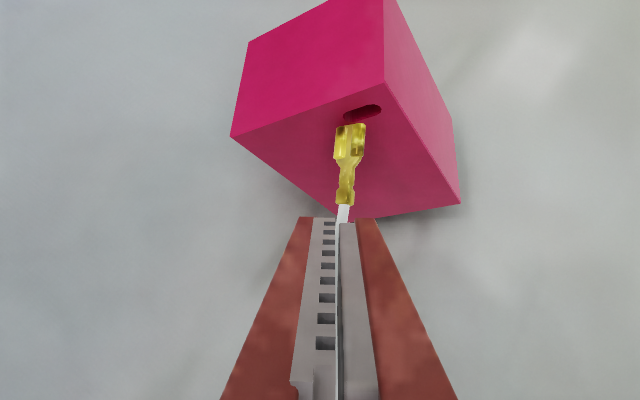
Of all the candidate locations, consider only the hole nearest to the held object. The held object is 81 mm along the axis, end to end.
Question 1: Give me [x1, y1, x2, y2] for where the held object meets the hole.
[240, 100, 430, 290]
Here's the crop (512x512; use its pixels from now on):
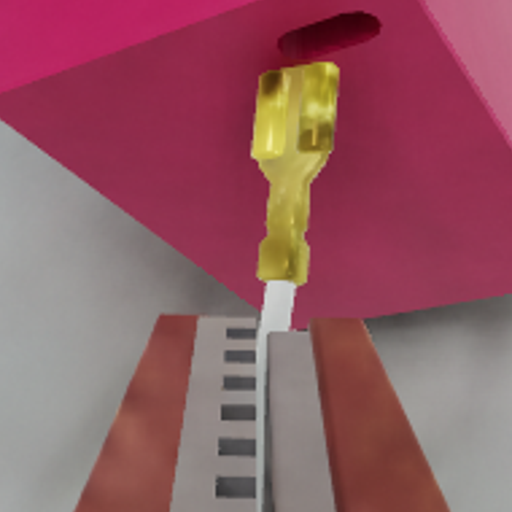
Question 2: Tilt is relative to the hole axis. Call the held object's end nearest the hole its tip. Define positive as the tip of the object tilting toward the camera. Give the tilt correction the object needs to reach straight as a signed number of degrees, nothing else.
-12
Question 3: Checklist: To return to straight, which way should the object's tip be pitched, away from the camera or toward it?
The tip should be pitched 12° away from the camera.
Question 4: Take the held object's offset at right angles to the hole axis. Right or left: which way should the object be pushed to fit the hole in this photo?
It should be pushed to the right.
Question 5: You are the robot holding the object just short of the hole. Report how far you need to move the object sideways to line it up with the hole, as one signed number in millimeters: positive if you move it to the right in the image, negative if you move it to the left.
+2.3 mm
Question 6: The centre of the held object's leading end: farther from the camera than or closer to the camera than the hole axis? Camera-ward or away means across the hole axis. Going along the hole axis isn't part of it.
Farther
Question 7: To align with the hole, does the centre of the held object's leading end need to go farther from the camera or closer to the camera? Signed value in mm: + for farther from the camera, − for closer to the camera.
-3.3
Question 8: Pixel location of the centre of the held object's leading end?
x=298, y=65
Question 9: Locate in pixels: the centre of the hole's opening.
x=328, y=36
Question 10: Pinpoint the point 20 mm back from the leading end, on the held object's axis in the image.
x=288, y=302
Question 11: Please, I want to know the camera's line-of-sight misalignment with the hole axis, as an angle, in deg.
51 deg
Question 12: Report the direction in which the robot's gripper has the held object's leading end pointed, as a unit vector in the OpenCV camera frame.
[0.06, -0.97, 0.24]
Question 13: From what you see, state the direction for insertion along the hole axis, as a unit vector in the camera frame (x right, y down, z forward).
[0.06, -0.90, 0.43]
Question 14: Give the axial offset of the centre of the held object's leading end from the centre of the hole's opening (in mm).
0.4 mm
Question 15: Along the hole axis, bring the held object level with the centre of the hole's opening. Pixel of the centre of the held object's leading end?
x=298, y=61
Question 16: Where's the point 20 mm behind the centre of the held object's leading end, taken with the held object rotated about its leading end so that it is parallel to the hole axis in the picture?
x=291, y=285
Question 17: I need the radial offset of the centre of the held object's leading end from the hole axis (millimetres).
4.0 mm
